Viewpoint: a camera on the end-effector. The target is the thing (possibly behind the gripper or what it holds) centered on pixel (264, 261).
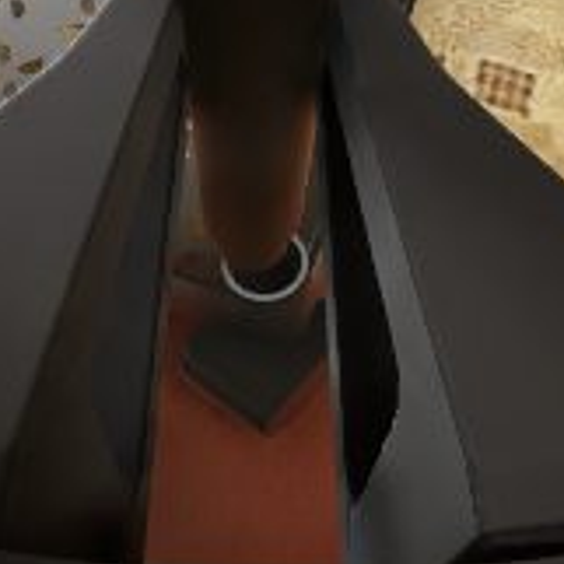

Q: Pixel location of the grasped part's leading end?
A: [250, 238]
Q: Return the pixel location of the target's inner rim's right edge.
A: [299, 256]
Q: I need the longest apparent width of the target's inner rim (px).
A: 71
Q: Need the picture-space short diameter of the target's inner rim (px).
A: 62
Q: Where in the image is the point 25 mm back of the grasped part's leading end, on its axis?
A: [251, 194]
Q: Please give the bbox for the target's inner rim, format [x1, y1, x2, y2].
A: [229, 230, 300, 293]
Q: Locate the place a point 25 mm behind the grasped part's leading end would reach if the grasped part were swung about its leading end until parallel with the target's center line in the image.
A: [240, 181]
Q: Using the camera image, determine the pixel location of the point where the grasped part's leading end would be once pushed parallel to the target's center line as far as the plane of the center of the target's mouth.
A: [256, 268]
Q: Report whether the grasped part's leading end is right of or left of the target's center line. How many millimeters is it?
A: 1.8 mm left
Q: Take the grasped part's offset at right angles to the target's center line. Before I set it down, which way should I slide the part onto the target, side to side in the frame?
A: Right
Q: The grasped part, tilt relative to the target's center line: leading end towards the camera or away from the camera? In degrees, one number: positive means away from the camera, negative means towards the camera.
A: 6
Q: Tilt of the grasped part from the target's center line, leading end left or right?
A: Left
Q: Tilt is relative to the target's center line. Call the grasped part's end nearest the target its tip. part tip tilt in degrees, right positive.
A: -3
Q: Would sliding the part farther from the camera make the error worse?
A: No
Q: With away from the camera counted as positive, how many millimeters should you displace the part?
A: 1.3 mm
